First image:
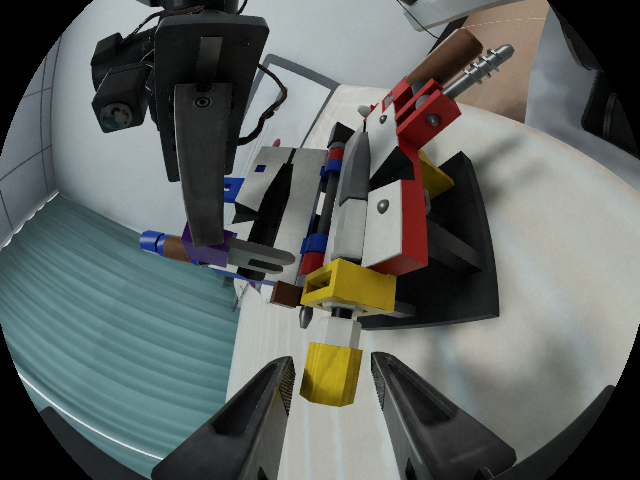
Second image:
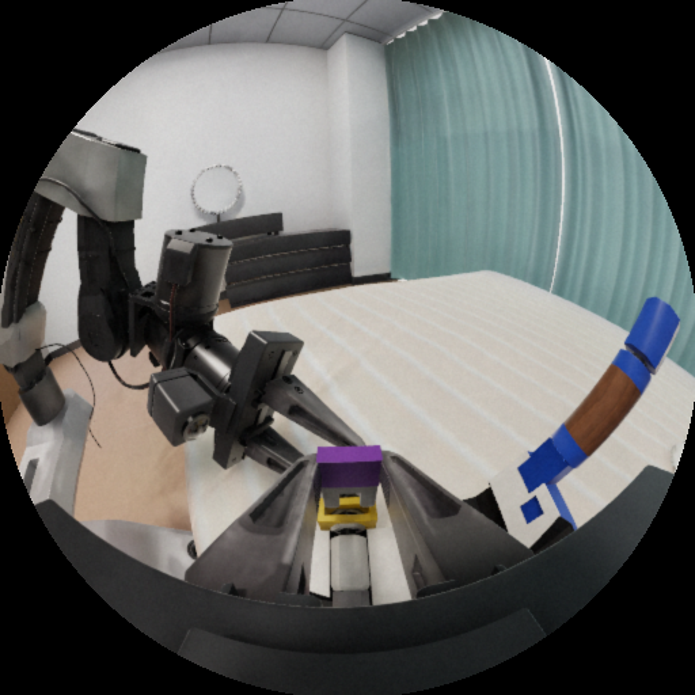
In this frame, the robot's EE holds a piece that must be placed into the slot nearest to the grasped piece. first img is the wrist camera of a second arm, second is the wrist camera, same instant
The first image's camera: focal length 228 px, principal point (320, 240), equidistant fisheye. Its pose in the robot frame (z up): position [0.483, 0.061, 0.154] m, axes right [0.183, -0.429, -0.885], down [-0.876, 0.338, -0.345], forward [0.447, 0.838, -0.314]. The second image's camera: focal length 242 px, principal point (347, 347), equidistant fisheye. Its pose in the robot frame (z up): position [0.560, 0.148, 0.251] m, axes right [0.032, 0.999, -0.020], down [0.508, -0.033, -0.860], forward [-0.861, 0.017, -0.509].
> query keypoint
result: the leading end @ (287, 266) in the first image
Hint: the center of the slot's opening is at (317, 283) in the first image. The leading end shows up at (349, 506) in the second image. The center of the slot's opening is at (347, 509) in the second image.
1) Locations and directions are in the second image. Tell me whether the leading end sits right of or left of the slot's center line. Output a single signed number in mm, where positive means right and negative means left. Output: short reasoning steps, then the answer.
Leading end at (349, 506), slot at (347, 509)
Gap along the axis ≈ 13.8 mm
Pushed straight in, it lands at (350, 515)
Its miss has a component of 2.7 px right
Scale that way ≈ 1.86 px/mm
Offset = 2.7 / 1.86 = 1.5 mm
Answer: +1.5

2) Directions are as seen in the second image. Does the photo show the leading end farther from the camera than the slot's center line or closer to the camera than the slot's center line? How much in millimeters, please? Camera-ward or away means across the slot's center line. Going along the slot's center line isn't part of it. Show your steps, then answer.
The second image: leading end at (349, 506), slot at (347, 509)
The first image: leading end at (287, 266), slot at (317, 283)
Let g be the gap along the axis, d the offset away from the second image's camera, and s the offset to the right in the second image
s ≈ 1.4 mm
In the second image it looks 1.7 mm out along the axis: 0.36 g + 0.93 d - 0.01 s = 1.7
In the first image it looks 13.7 mm out along the axis: 0.93 g - 0.11 d + 0.34 s = 13.7
Solving: g = 13.8 mm, d = -3.5 mm
Answer: closer, 3.5 mm

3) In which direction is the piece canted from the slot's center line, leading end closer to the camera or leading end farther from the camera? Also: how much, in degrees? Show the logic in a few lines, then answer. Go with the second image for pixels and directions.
If it were straight, the piece would be seen about 22° from end-on
It's seen about 28° from end-on
Its tail end leans 28 - 22 = 6° farther from the camera, so its leading end points closer to the camera
Answer: closer, 6 degrees

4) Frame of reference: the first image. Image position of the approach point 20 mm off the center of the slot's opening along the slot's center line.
(272, 268)

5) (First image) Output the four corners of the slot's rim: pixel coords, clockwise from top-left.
(307, 281), (332, 269), (329, 285), (304, 293)

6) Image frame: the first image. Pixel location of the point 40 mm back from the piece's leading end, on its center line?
(193, 242)

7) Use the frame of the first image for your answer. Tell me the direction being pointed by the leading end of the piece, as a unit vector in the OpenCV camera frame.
[0.90, 0.25, 0.35]

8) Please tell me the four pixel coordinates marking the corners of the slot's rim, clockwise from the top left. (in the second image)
(324, 504), (369, 503), (370, 513), (324, 515)

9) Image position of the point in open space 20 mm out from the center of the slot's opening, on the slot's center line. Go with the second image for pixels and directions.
(346, 495)

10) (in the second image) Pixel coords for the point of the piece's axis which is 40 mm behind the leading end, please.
(349, 457)

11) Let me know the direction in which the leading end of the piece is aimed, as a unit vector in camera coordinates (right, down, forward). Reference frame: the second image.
[0.01, 0.91, 0.42]

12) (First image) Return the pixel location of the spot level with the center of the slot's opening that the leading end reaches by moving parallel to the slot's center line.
(317, 276)
